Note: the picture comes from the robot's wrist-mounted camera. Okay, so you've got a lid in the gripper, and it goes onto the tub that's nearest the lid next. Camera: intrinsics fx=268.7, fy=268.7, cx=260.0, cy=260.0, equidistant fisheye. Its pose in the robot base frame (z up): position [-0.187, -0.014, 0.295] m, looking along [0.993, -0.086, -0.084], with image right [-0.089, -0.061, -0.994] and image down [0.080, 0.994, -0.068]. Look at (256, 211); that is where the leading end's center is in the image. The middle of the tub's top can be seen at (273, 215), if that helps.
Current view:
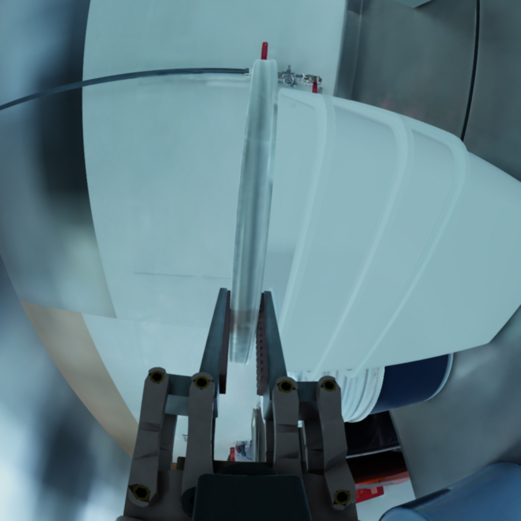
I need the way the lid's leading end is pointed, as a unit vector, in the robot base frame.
[-0.01, 0.01, -1.00]
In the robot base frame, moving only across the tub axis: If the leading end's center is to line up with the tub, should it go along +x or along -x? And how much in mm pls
Unclear from this view: probably between 7 mm -x and 8 mm +x. I'd look again from closer, or from another side.
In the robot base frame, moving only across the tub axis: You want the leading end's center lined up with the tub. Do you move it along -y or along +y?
+y
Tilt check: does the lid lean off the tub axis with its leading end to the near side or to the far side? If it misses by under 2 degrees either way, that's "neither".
neither
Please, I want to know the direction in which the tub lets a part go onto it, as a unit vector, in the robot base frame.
[0.00, 0.00, -1.00]
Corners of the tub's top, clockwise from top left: (278, 87), (329, 99), (263, 388), (258, 245)
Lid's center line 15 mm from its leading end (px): (240, 210)
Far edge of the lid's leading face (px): (251, 211)
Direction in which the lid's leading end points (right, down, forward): [0.99, 0.08, 0.08]
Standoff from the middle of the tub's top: 16 mm
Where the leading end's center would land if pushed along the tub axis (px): (272, 213)
